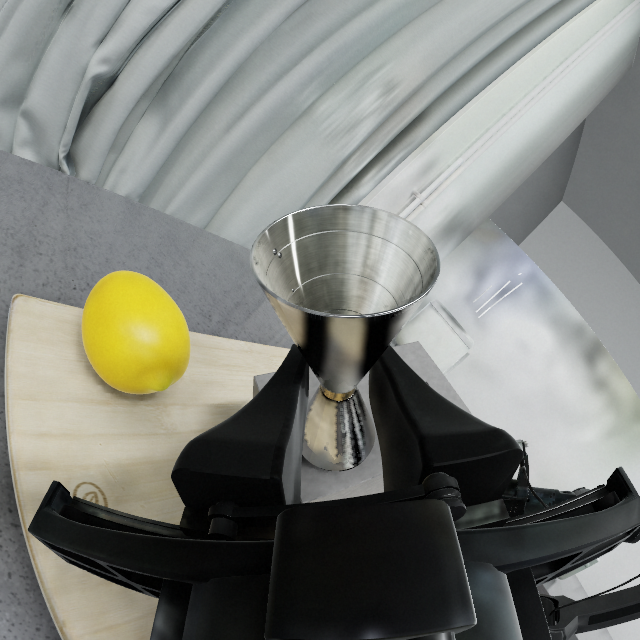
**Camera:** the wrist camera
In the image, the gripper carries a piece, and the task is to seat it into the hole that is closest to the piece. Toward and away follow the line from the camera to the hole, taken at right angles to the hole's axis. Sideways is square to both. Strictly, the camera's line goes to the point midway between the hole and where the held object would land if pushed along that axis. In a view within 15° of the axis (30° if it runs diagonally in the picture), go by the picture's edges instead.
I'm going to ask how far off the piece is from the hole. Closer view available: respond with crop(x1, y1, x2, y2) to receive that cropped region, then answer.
crop(160, 190, 510, 540)
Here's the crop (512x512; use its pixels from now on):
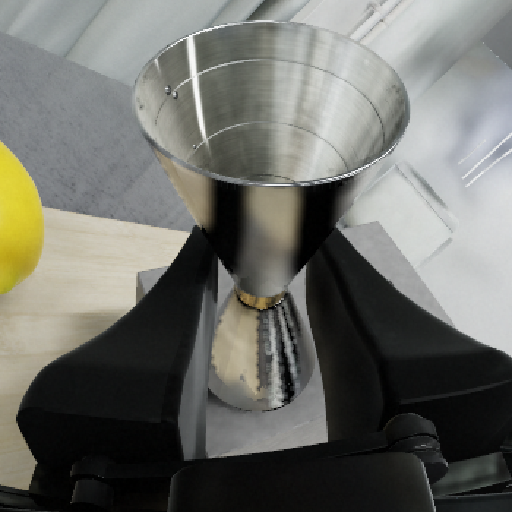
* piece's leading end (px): x=256, y=355
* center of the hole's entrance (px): x=254, y=358
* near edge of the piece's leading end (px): x=233, y=406
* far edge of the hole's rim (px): x=274, y=316
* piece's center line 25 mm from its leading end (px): x=258, y=325
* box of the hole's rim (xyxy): [197, 310, 309, 411]
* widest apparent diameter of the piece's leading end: 117 px
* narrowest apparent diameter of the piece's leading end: 105 px
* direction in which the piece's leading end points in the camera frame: [0.02, 0.67, 0.74]
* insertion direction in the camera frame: [-0.18, 0.73, 0.66]
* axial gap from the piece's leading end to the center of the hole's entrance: 5.8 mm
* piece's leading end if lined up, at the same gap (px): x=257, y=351
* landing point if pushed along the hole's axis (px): x=253, y=362
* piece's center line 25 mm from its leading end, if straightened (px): x=274, y=318

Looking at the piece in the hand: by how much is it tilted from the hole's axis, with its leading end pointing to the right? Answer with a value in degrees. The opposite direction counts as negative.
8

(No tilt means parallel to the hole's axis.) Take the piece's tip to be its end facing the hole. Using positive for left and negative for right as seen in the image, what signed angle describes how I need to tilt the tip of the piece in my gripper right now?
8°

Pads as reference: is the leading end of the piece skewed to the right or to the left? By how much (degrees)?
0°

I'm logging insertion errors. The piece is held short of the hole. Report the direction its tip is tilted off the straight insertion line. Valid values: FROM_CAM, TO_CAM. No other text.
FROM_CAM

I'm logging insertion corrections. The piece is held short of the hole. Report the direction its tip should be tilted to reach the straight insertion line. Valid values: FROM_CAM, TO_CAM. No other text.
TO_CAM

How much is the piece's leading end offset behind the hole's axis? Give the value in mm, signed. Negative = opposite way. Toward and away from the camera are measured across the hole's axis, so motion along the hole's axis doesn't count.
-1.9
